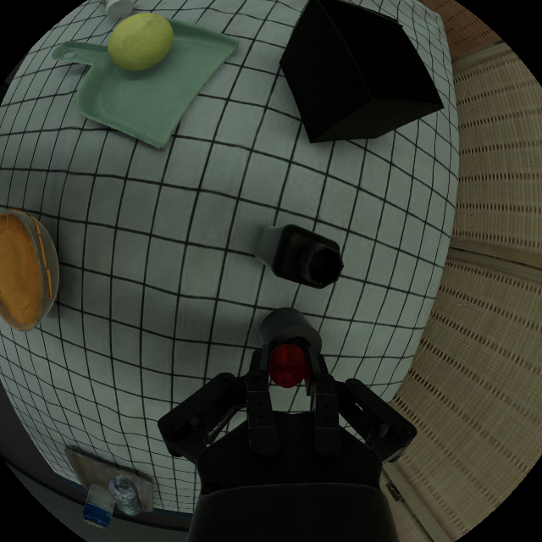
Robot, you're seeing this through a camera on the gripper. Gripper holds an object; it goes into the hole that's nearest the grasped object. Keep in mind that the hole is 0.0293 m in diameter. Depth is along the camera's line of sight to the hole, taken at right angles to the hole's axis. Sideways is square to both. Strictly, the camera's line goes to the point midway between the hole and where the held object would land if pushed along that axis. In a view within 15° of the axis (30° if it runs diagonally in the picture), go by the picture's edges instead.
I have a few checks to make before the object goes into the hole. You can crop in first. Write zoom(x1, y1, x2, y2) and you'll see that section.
zoom(240, 310, 340, 410)
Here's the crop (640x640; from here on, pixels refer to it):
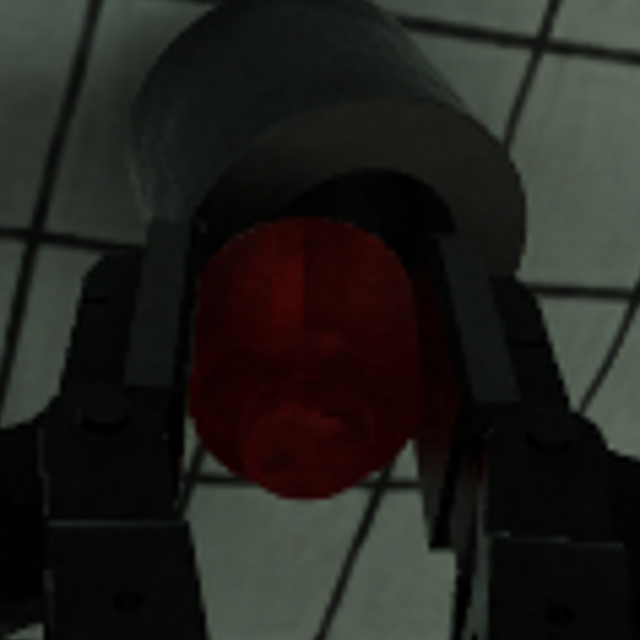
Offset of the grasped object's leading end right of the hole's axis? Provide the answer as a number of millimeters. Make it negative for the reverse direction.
-8.8
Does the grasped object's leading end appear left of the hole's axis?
Yes
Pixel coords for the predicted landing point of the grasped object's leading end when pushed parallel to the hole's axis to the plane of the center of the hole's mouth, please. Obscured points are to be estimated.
(284, 264)
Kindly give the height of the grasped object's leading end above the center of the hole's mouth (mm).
9.9
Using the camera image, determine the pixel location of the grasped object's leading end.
(303, 303)
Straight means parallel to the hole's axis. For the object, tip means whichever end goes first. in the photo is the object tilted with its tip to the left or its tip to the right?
right
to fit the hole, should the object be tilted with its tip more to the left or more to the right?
left
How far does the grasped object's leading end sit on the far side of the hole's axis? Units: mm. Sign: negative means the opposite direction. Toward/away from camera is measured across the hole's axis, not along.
-5.3
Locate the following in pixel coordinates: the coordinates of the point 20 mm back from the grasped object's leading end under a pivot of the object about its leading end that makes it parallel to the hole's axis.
(347, 393)
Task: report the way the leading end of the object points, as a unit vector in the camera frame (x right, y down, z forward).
[0.04, -0.26, 0.96]
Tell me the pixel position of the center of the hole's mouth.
(356, 262)
